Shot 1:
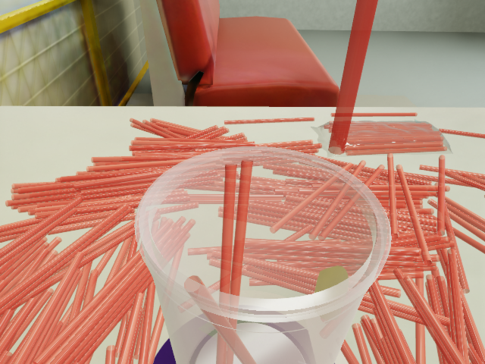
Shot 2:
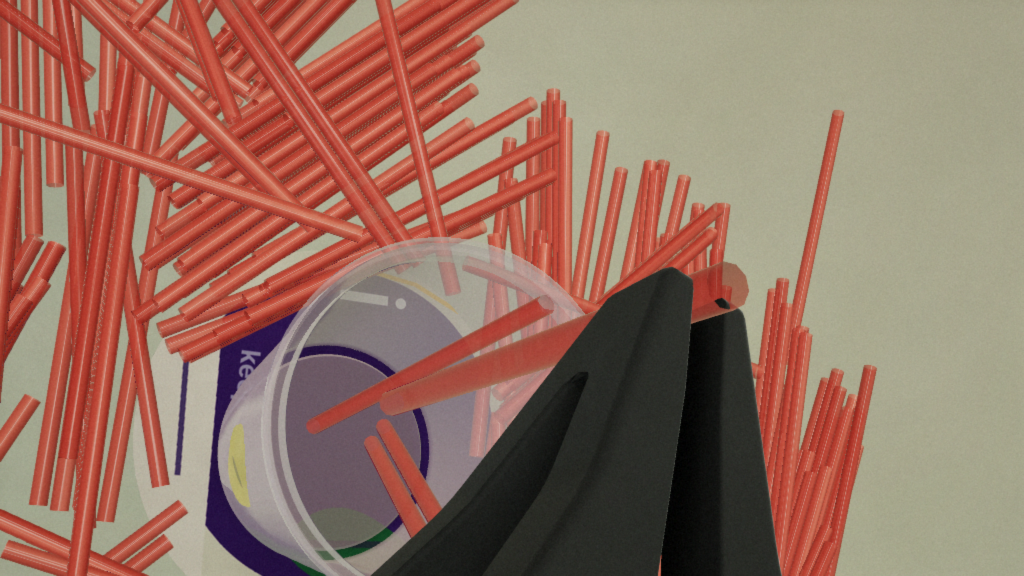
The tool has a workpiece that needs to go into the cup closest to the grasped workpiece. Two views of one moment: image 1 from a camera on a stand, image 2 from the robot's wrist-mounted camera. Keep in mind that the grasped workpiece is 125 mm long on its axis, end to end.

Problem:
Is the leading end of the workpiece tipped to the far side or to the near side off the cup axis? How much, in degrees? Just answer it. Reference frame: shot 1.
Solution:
0 degrees
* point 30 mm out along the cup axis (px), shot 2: [506, 412]
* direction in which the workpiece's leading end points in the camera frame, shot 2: [-0.40, 0.20, 0.90]
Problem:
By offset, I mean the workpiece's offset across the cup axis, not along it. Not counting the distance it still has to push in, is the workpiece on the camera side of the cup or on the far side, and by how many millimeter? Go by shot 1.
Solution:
On the far side, 5.6 mm.
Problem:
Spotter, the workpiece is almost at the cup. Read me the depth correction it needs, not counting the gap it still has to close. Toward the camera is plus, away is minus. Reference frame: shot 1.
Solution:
+5.6 mm
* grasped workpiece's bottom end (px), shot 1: [336, 150]
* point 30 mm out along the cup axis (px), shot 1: [266, 134]
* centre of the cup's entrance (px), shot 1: [261, 205]
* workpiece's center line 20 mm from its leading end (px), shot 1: [347, 94]
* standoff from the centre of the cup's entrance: 23.9 mm
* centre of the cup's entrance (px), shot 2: [457, 423]
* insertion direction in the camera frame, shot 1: [-0.02, 0.82, 0.57]
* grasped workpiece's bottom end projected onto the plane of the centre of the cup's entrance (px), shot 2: [361, 412]
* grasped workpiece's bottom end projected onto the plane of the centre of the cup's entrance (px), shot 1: [325, 205]
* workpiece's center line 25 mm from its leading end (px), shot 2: [429, 389]
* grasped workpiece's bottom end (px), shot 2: [391, 403]
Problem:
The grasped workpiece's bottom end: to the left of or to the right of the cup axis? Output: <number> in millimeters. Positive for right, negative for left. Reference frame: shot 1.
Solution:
23.7
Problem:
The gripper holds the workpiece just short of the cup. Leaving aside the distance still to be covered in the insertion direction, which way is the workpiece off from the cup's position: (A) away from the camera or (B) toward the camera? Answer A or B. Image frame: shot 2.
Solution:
B
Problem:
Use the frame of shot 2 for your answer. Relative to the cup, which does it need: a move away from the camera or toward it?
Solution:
away
